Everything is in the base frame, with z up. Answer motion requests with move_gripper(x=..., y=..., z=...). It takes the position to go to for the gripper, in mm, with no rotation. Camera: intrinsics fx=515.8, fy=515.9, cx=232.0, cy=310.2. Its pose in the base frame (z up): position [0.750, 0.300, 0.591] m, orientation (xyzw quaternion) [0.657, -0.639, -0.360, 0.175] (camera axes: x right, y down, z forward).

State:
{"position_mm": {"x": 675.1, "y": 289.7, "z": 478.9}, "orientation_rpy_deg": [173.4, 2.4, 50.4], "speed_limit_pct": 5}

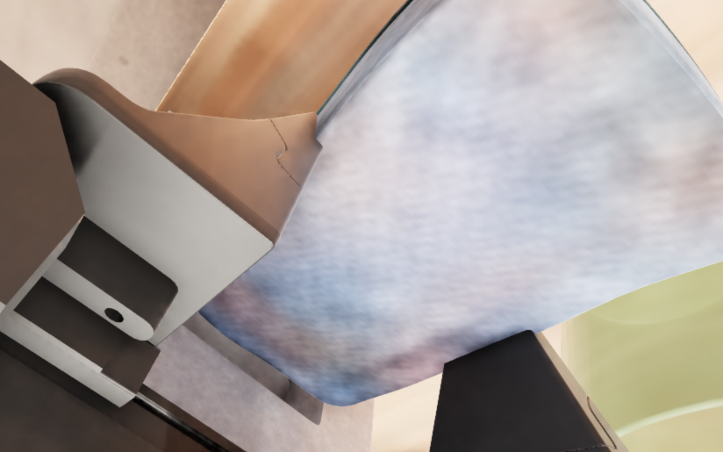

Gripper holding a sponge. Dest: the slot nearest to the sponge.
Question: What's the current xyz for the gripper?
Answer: {"x": 675.1, "y": 289.7, "z": 478.9}
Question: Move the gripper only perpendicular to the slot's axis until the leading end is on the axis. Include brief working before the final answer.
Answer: Now at {"x": 675.1, "y": 289.7, "z": 478.9}
Move by {"x": 1.4, "y": 1.5, "z": 3.8}
x: 675.1 + 1.4 = 676.5
y: 289.7 + 1.5 = 291.2
z: 478.9 + 3.8 = 482.7
Final answer: move_gripper(x=676.5, y=291.2, z=482.7)
